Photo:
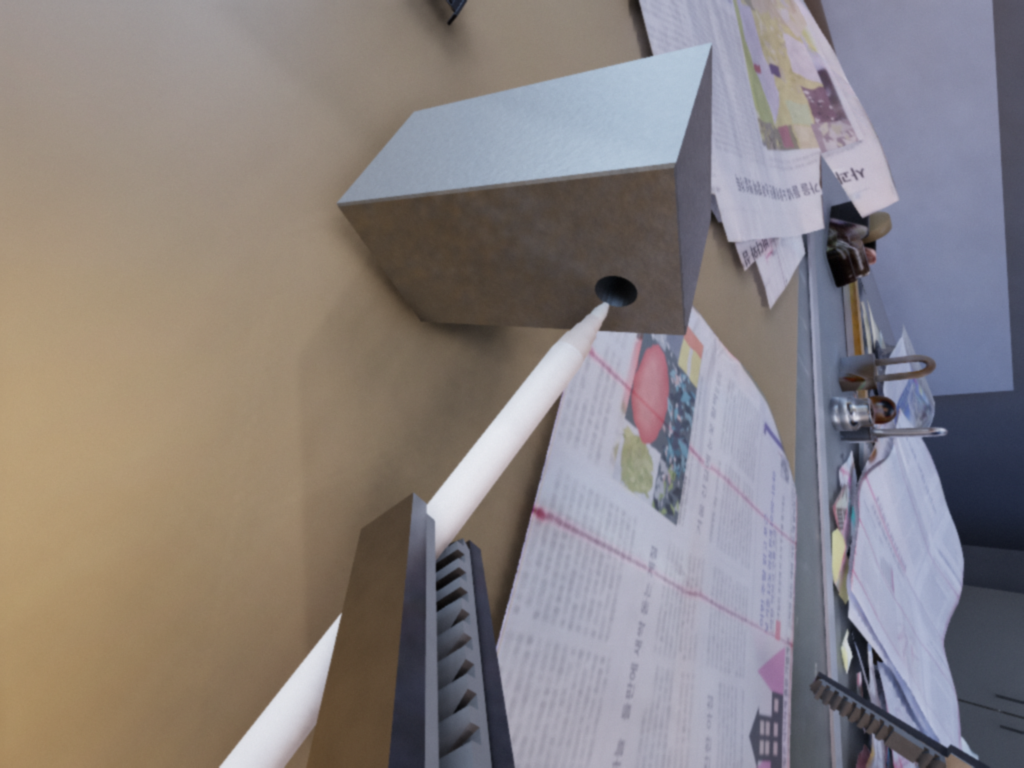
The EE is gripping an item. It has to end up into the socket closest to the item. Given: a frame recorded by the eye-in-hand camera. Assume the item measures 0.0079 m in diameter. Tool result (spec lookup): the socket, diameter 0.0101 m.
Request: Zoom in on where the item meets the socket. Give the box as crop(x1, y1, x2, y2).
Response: crop(490, 230, 680, 420)
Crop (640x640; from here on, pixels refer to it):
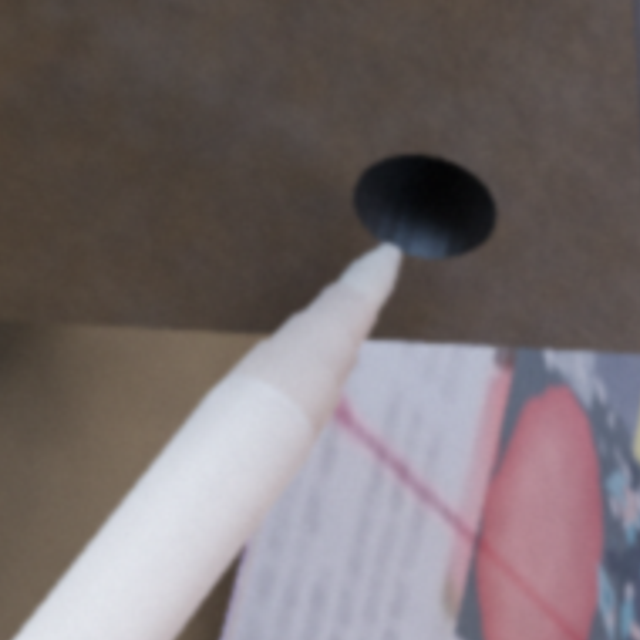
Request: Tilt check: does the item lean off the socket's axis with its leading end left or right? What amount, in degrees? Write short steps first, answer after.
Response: Leading end at (394, 248)
30 mm back along its center line: (158, 556)
If it were straight, that would be at (275, 599)
The difference has a component of 125.9 px left
At about 15.76 px/mm, that's 125.9 / 15.76 = 8.0 mm
Its back end leans asin(8.0 / 30) = 15° that way, so its leading end points right
So: 15 degrees right
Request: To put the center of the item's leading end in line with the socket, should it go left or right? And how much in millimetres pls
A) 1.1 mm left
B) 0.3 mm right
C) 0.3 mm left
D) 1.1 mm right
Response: D
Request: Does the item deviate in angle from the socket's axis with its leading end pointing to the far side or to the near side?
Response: near side
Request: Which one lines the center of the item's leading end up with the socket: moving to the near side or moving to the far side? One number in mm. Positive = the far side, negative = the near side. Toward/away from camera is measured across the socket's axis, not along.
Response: -2.7
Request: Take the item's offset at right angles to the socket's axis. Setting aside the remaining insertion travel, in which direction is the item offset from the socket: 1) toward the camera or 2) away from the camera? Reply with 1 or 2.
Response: 2
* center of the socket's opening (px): (423, 208)
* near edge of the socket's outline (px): (440, 158)
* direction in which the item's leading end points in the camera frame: [0.58, -0.73, 0.36]
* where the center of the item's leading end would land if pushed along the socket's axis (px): (400, 229)
